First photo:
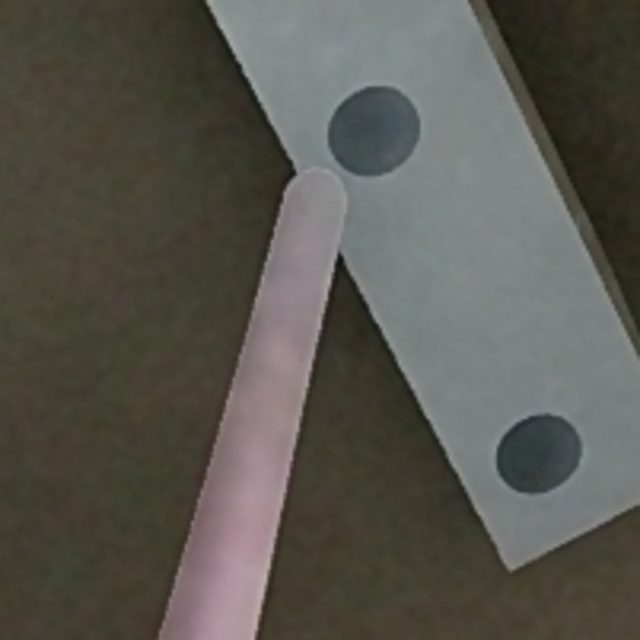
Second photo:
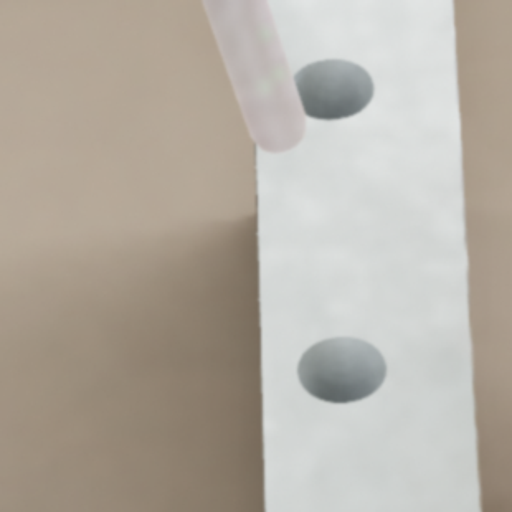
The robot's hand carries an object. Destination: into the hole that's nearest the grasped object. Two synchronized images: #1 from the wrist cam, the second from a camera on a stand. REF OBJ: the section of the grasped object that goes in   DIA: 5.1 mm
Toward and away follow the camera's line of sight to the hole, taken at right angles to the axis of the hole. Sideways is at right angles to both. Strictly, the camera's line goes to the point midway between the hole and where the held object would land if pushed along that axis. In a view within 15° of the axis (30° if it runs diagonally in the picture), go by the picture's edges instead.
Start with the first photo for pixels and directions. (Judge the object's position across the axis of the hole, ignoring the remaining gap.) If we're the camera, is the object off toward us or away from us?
toward us
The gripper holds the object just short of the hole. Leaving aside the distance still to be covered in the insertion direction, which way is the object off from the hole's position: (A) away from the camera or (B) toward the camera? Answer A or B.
B
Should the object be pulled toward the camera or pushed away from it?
pushed
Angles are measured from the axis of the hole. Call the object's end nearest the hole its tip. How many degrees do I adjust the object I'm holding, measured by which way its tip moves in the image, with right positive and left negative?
-14°
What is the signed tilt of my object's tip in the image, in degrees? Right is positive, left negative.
14°
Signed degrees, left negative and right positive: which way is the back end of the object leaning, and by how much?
-14°
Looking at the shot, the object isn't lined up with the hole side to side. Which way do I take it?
Right
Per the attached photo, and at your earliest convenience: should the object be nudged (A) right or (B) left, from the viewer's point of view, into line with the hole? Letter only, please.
A
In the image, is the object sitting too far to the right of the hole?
No
